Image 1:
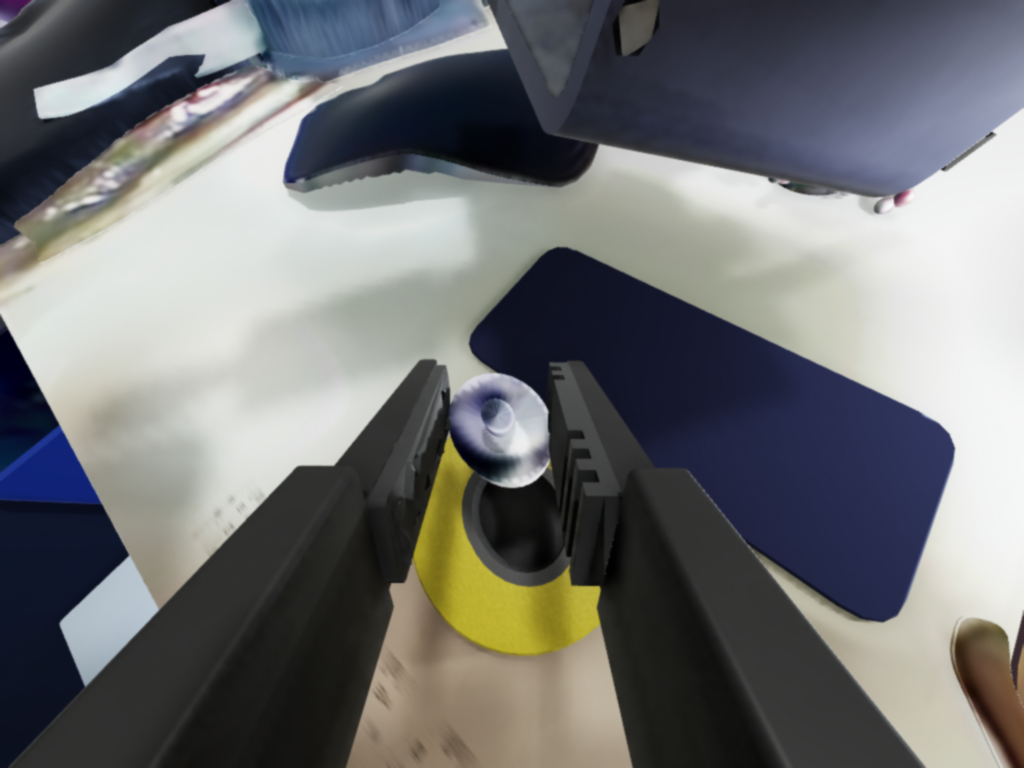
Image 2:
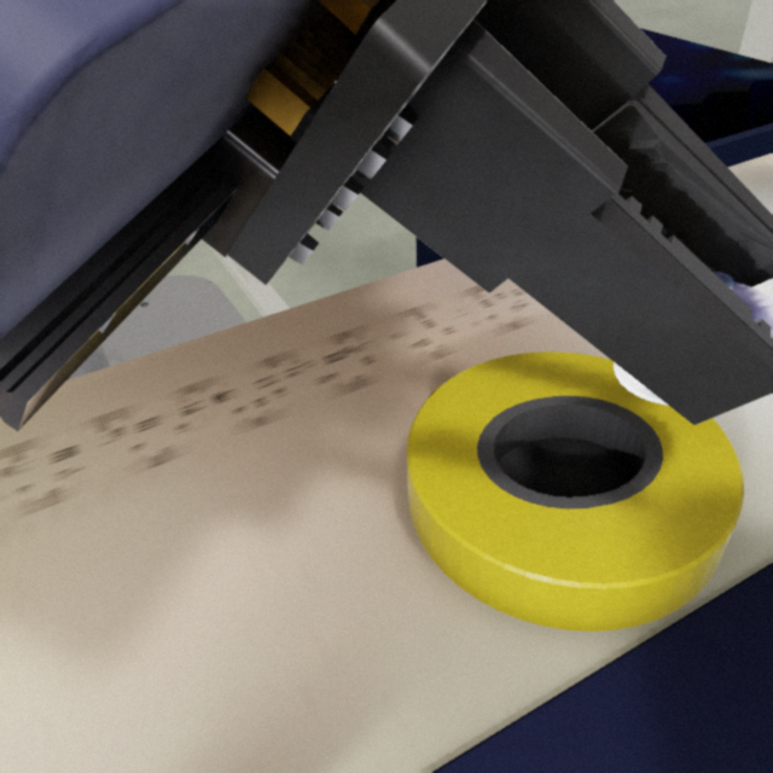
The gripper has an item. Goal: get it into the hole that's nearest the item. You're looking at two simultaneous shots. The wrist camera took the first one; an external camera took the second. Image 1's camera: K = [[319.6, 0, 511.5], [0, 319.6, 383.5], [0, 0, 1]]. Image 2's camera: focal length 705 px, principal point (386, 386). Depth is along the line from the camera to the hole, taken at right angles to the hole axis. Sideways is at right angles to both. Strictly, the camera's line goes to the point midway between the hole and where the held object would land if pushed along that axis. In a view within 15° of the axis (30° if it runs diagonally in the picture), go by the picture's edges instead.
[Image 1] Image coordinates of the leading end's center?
(504, 435)
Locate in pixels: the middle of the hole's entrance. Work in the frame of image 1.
(518, 514)
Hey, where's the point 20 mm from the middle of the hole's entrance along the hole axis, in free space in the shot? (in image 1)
(510, 512)
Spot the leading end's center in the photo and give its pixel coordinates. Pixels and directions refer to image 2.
(687, 361)
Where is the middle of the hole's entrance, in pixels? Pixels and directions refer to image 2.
(569, 447)
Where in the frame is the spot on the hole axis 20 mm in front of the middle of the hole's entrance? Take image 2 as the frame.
(582, 369)
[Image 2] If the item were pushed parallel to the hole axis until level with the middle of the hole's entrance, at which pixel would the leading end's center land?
(657, 466)
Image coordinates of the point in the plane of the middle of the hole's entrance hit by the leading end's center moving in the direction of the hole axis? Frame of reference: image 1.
(515, 456)
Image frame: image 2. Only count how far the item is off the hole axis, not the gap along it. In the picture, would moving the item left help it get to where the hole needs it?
Yes
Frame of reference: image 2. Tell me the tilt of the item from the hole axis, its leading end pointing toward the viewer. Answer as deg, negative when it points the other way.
-6
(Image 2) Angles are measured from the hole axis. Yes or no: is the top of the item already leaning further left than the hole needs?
yes
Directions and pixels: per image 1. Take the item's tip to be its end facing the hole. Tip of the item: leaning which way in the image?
Left
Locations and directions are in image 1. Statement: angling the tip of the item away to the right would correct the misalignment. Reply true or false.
true
